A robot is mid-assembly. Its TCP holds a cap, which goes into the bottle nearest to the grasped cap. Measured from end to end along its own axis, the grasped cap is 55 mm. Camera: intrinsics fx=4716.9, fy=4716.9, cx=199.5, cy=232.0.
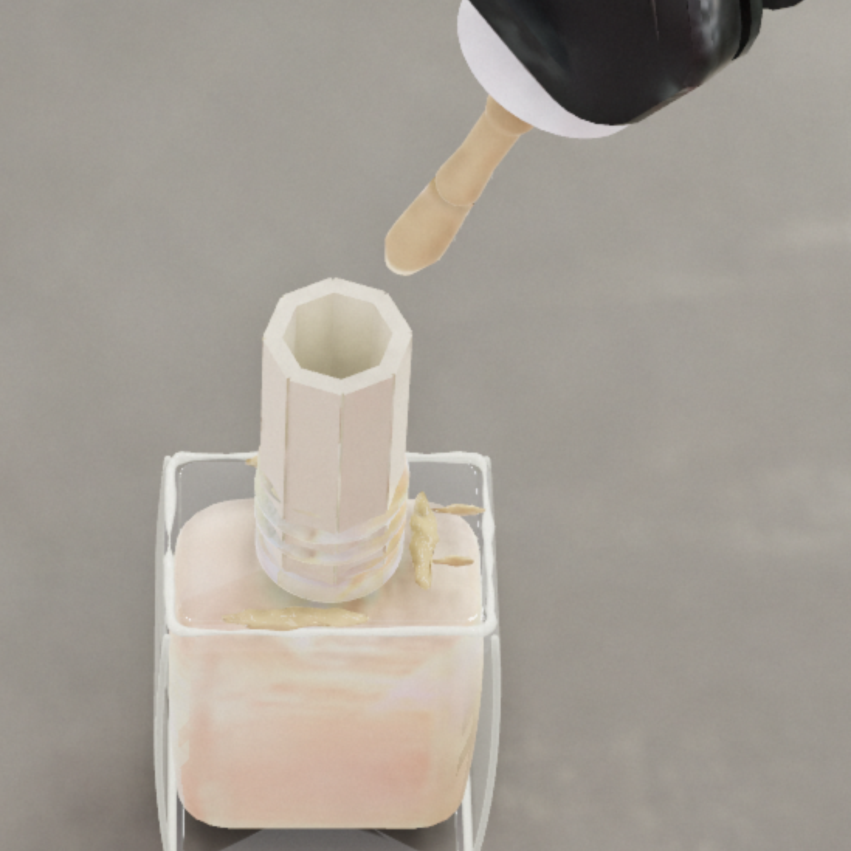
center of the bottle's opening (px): x=337, y=335
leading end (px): x=400, y=265
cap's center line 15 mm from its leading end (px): x=482, y=150
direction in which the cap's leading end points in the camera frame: [-0.37, 0.56, 0.74]
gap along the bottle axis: 4 mm
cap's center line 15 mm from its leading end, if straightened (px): x=407, y=135
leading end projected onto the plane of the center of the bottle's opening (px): x=398, y=298
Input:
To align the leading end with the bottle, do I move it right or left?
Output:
left
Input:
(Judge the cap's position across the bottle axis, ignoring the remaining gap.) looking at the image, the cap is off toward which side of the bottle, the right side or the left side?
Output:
the right side
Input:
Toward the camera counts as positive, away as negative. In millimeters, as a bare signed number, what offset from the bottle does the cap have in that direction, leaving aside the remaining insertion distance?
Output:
-4
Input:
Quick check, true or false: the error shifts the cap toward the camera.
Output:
False
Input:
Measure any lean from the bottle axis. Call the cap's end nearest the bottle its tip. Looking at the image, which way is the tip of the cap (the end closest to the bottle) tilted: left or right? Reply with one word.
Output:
left
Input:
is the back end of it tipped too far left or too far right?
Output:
right
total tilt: 21.6°
